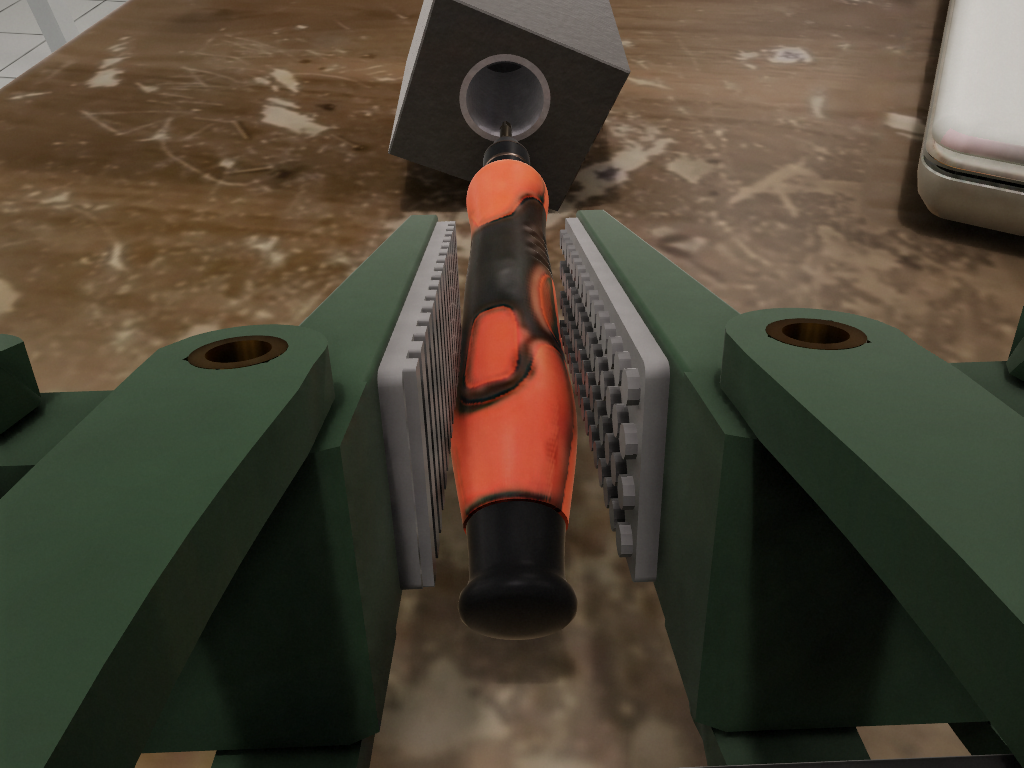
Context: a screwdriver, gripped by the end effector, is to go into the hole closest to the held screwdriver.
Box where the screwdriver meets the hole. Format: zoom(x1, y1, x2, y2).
zoom(370, 10, 640, 280)
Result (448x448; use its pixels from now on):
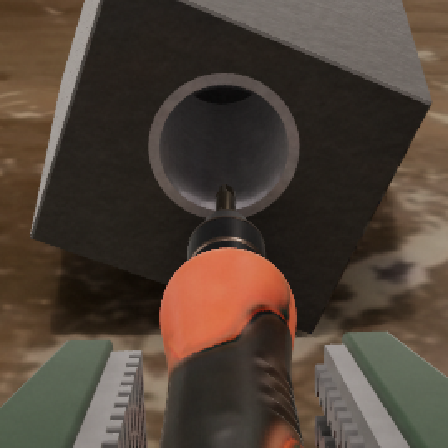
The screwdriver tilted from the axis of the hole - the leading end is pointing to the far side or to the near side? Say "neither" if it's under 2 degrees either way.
neither
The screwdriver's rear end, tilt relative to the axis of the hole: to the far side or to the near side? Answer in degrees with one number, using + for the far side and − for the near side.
+1
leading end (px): (224, 185)
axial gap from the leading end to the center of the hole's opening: 3 mm
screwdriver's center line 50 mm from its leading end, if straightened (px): (228, 383)
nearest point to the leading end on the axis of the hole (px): (224, 159)
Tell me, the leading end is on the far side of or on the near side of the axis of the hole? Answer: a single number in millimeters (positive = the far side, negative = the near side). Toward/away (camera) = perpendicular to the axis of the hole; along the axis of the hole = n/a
+4
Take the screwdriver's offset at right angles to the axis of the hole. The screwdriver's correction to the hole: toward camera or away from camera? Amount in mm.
Toward camera, 4 mm.
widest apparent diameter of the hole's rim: 129 px
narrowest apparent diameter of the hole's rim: 125 px
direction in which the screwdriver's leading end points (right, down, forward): [-0.02, -0.75, 0.66]
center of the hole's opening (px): (223, 150)
